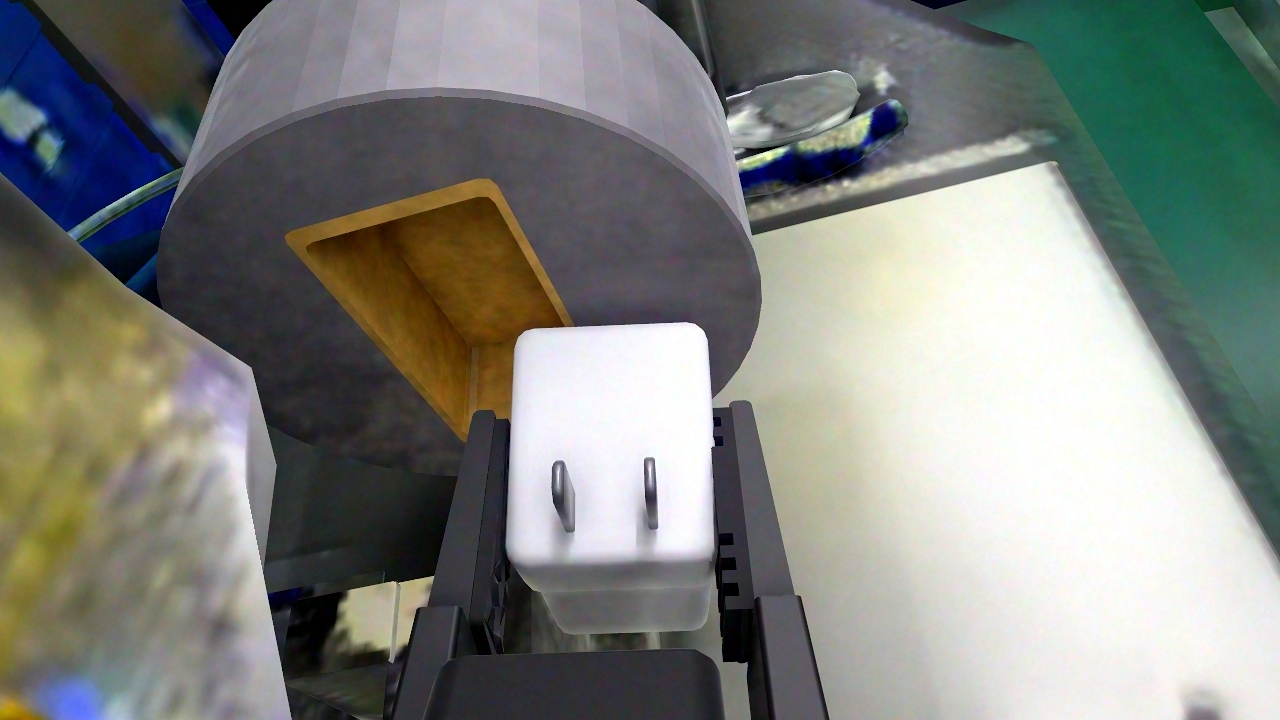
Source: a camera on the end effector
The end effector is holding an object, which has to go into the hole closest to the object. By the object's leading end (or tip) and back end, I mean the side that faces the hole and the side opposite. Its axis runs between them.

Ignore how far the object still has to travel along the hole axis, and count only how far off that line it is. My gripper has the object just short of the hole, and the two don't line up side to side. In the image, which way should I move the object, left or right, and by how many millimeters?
Left, 28.1 mm
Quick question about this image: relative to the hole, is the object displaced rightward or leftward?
It's displaced rightward.
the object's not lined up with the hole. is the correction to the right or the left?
to the left
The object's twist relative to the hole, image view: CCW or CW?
CW
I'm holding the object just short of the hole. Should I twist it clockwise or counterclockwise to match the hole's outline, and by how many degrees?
Counterclockwise, 13.0 degrees.
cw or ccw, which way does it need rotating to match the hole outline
ccw
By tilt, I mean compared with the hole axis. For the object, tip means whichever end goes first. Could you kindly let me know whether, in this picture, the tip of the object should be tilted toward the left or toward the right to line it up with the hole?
The tip should be tilted toward the left.
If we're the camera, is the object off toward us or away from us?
away from us
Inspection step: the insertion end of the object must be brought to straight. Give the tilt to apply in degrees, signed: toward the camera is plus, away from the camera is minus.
-10.6°
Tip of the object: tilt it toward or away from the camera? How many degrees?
Away, 10.6°
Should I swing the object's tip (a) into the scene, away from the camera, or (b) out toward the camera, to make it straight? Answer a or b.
a
